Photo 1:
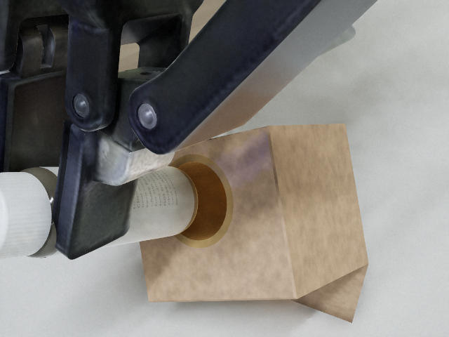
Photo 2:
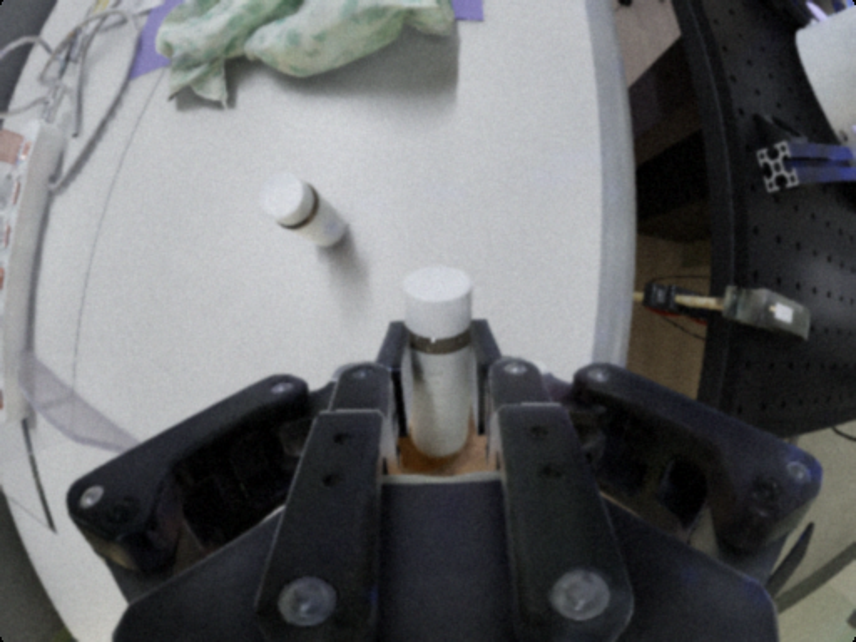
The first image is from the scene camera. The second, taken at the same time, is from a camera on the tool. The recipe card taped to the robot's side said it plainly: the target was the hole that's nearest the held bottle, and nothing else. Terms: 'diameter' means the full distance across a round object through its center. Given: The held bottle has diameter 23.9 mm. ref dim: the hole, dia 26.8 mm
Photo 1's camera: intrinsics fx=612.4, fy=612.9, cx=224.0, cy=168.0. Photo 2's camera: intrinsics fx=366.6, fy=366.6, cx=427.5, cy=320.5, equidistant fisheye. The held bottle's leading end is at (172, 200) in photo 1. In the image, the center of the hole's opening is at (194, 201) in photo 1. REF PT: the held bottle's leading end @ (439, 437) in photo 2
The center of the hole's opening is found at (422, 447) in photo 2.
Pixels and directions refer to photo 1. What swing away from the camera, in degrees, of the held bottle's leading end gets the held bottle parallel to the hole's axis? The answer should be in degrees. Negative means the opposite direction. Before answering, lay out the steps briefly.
If it were straight, the held bottle would be seen about 41° from end-on
It's seen about 37° from end-on
Its back end leans 41 - 37 = 4° towards the camera, so its leading end points away from the camera
Answer: -4

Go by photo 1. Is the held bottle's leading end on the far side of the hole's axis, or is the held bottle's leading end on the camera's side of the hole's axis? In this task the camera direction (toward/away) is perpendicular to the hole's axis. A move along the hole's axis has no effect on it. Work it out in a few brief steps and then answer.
Photo 1: leading end at (172, 200), hole at (194, 201)
Photo 2: leading end at (439, 437), hole at (422, 447)
Let g be the gap along the axis, d the offset away from photo 1's camera, and s the offset downward in photo 1
s ≈ -1.6 mm
In photo 1 it looks 7.7 mm out along the axis: 0.63 g + 0.77 d = 7.7
In photo 2 it looks 7.6 mm across the axis (right is positive): 0.81 d - 0.59 s = 7.6
Solving: g = 2.2 mm, d = 8.2 mm
Answer: Far side

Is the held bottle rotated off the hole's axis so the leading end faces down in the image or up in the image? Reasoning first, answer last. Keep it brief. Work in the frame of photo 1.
Leading end at (172, 200)
50 mm back along its center line: (63, 210)
If it were straight, that would be at (54, 220)
The difference has a component of 8.8 px up in the image
At about 3.61 px/mm, that's 8.8 / 3.61 = 2.4 mm
Its back end leans asin(2.4 / 50) = 3° that way, so its leading end points down in the image
Answer: Down

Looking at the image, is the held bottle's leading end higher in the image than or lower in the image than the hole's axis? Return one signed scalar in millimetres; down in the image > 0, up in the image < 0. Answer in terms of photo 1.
-1.6
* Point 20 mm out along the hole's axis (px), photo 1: (154, 208)
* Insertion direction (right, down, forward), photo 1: [0.59, -0.07, 0.81]
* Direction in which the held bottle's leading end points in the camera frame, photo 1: [0.52, -0.01, 0.85]
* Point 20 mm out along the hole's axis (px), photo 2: (422, 415)
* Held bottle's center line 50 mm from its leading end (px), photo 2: (438, 351)
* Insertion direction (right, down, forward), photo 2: [-0.01, 0.86, 0.51]
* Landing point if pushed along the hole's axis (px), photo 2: (439, 440)
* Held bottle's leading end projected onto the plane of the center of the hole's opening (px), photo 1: (175, 199)
